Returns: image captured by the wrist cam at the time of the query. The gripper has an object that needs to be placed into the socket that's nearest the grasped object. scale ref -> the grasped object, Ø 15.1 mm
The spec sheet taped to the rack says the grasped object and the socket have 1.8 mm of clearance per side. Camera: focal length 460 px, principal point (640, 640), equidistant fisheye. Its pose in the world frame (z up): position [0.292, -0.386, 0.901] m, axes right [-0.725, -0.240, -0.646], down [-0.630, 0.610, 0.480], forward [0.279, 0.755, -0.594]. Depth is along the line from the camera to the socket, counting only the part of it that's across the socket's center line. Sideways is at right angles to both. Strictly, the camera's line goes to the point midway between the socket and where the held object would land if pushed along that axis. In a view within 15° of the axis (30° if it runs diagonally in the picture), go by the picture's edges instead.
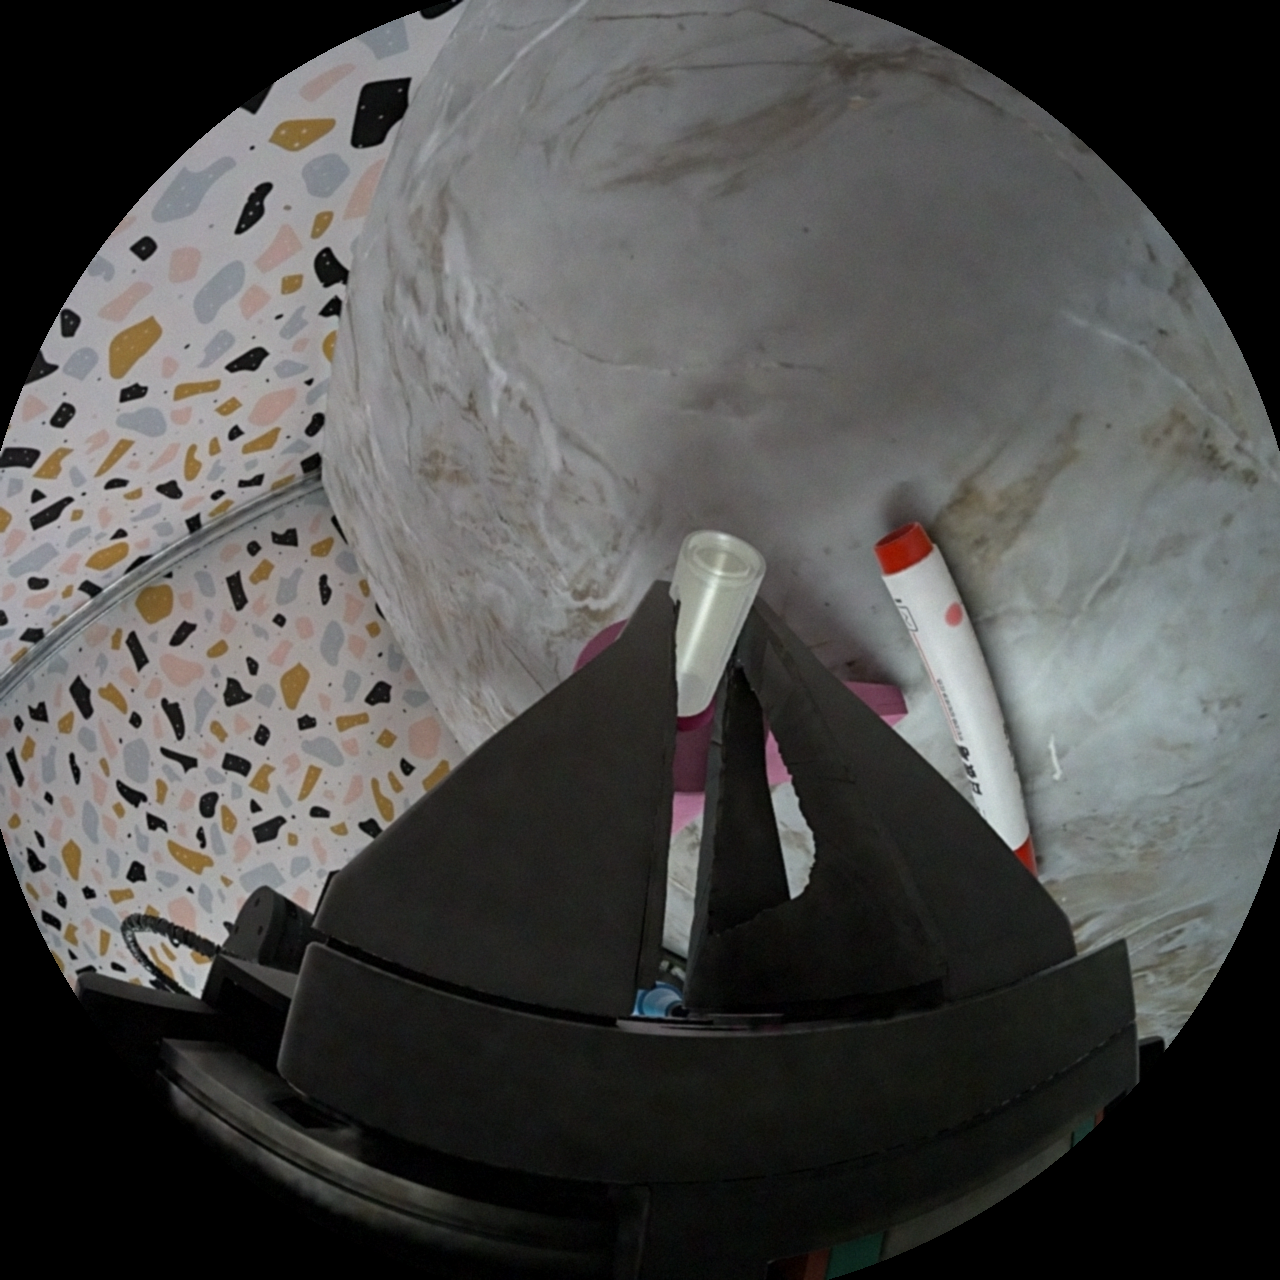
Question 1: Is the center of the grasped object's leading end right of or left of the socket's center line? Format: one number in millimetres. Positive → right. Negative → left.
0
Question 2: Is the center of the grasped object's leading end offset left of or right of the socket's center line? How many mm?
0 mm
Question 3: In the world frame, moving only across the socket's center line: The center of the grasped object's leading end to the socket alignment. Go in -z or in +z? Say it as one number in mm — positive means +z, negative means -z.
0
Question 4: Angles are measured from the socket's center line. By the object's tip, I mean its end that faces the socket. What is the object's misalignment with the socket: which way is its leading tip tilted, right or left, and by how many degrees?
Right, 7 degrees
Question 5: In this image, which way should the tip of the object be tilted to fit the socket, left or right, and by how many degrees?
Left, 7 degrees
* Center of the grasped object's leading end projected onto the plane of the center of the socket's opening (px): (675, 694)
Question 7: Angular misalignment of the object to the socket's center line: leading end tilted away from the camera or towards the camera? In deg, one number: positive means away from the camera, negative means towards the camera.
-2
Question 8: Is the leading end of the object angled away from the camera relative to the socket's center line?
No
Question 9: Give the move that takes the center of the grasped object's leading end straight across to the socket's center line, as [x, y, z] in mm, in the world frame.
[-0.3, 0.0, -0.2]
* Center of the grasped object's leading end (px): (678, 688)
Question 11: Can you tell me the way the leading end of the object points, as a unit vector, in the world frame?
[-0.13, 0.99, 0.01]
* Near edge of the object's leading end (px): (664, 712)
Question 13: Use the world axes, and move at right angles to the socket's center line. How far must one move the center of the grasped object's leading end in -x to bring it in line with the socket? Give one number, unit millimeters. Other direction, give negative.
0
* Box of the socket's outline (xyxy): [636, 660, 715, 731]
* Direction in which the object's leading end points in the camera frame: [-0.15, 0.69, 0.71]
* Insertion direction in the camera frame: [-0.24, 0.61, 0.75]
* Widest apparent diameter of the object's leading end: 68 px
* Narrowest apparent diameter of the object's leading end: 52 px
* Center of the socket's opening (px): (676, 694)
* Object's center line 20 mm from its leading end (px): (700, 623)
